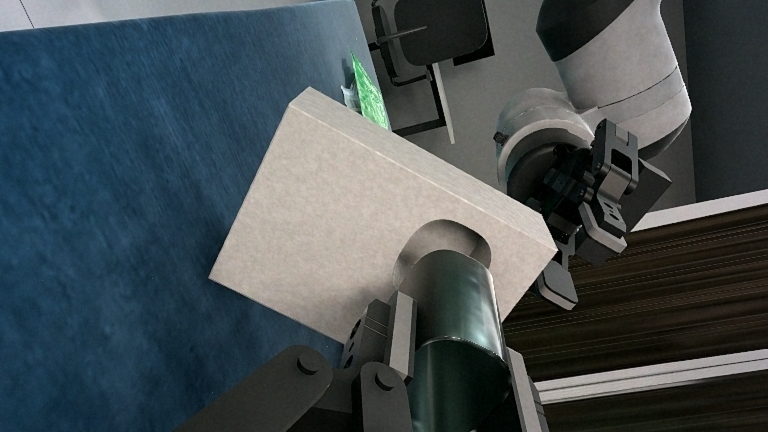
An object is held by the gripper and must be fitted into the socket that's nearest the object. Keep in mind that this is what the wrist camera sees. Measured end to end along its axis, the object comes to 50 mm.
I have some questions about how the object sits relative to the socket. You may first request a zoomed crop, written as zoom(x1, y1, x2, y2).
zoom(320, 132, 620, 432)
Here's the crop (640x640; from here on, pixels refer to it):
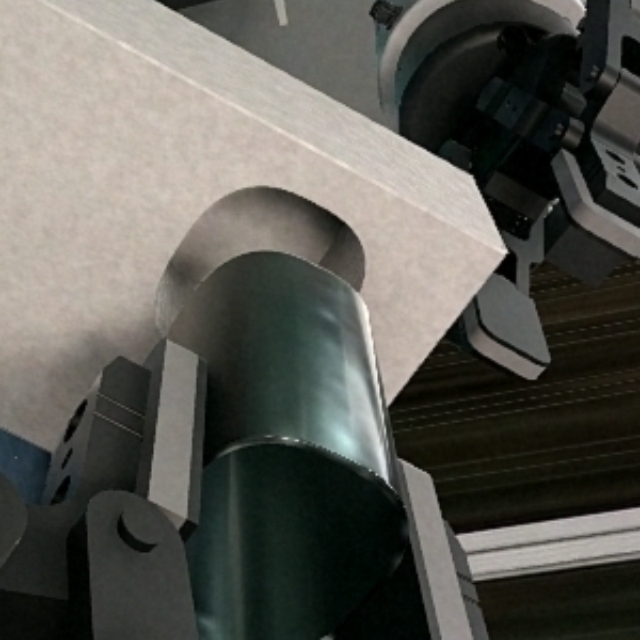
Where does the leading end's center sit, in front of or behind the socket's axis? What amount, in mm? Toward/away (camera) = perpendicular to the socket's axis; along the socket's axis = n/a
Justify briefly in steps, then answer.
Leading end at (261, 346), socket at (258, 289)
Gap along the axis ≈ 11.4 mm
Pushed straight in, it lands at (260, 312)
Its miss has a component of 23.1 px away from the viewer
Scale that way ≈ 4.93 px/mm
Offset = 23.1 / 4.93 = 4.7 mm
So: Behind, 4.7 mm
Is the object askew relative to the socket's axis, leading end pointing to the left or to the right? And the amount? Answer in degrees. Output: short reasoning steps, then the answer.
Leading end at (261, 346)
30 mm back along its center line: (264, 459)
If it were straight, that would be at (265, 455)
The difference has a component of 1.8 px to the left
At about 6.9 px/mm, that's 1.8 / 6.9 = 0.3 mm
Its back end leans asin(0.3 / 30) = 1° that way, so its leading end points to the right
So: Right, 1°
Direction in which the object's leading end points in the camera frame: [0.09, -0.42, 0.90]
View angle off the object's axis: 33°
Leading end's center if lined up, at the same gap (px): (259, 322)
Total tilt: 2°
